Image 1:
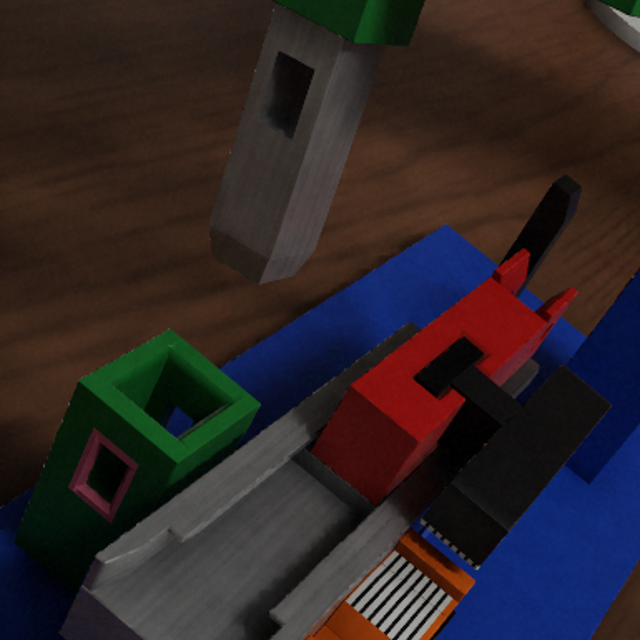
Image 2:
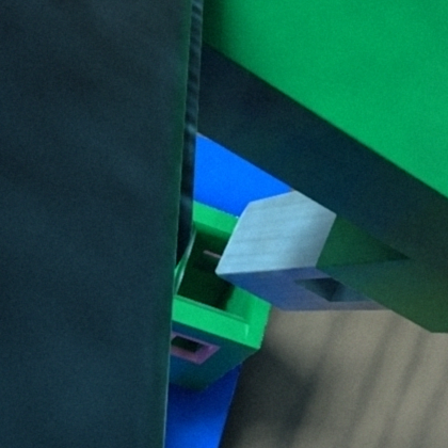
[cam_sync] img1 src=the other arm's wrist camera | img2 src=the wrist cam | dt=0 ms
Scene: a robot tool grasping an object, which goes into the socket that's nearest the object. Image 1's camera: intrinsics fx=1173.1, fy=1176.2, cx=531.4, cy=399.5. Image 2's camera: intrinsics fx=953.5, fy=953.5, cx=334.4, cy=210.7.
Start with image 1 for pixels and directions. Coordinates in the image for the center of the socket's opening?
(174, 392)

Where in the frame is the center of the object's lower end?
(253, 267)

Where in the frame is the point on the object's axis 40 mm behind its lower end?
(322, 55)

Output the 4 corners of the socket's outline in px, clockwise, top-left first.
(111, 382), (169, 348), (233, 401), (179, 438)

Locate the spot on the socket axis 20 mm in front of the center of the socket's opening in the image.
(209, 318)

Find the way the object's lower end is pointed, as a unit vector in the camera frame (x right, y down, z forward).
[-0.38, 0.84, 0.39]

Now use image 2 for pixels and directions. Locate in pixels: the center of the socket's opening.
(221, 272)

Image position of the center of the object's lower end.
(253, 258)

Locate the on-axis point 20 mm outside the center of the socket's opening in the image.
(249, 241)

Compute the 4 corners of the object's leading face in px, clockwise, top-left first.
(238, 213), (292, 244), (267, 302), (211, 273)

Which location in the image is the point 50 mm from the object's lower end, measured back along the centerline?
(415, 238)

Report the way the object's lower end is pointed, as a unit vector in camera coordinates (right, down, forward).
[-0.49, 0.10, 0.86]

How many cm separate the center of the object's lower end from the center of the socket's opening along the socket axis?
3.00 cm

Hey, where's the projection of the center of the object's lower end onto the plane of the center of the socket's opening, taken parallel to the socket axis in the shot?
(210, 302)

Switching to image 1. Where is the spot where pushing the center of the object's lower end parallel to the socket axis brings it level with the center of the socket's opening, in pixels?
(198, 378)

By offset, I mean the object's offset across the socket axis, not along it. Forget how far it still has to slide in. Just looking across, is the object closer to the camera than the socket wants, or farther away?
farther away

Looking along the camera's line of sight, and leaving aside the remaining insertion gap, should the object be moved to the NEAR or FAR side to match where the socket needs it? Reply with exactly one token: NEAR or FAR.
NEAR

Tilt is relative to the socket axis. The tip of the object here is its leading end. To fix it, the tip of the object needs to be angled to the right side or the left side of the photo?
It needs to be angled to the left side.

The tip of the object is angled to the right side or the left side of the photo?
It is angled to the right side.

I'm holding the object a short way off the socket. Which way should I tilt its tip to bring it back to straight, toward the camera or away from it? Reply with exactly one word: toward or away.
away

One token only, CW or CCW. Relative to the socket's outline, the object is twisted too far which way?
CW

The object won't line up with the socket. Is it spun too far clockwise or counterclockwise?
It's spun 5° too far clockwise.

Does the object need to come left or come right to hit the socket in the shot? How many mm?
Left, 3.0 mm

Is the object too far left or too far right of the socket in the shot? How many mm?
Right, 3.0 mm

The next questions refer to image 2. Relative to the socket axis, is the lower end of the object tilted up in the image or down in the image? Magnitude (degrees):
Up, 13 degrees
